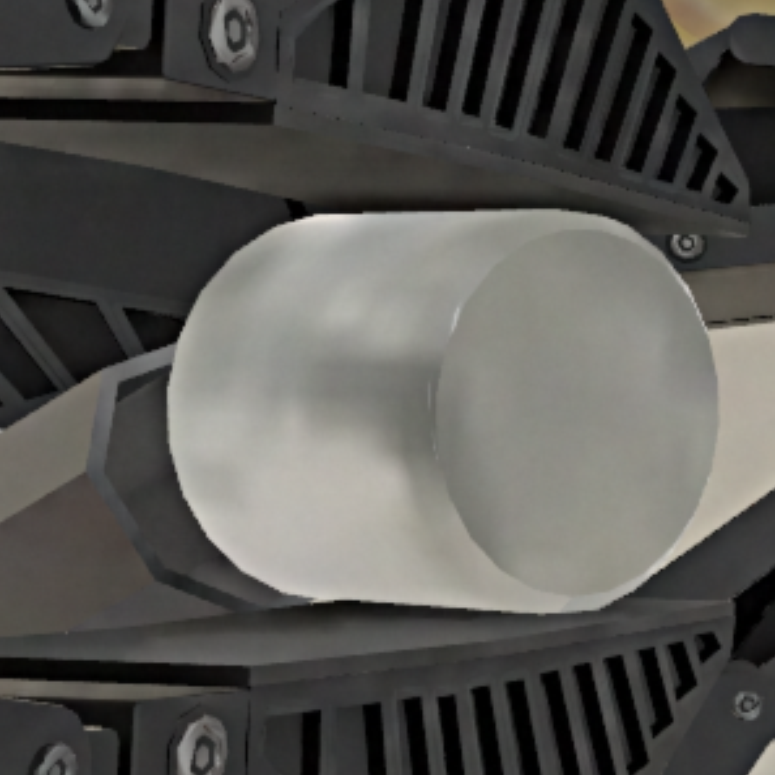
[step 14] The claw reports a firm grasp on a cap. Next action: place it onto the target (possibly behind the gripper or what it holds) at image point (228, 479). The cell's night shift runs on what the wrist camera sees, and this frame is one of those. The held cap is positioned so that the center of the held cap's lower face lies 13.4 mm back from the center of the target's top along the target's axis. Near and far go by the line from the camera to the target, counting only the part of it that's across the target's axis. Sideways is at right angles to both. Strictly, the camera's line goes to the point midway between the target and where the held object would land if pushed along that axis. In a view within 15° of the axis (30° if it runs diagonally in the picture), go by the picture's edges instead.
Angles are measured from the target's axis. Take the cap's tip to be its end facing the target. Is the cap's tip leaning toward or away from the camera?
It's leaning away from the camera.
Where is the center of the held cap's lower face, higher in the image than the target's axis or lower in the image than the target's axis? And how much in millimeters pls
higher, 0.3 mm
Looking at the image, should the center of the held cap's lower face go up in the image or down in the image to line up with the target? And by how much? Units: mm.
down, 0.3 mm
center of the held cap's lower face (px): [344, 406]
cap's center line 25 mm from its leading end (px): [580, 412]
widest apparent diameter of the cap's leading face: 386 px
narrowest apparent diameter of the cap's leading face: 330 px
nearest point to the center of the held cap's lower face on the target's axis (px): [345, 410]
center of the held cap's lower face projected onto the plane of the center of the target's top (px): [226, 475]
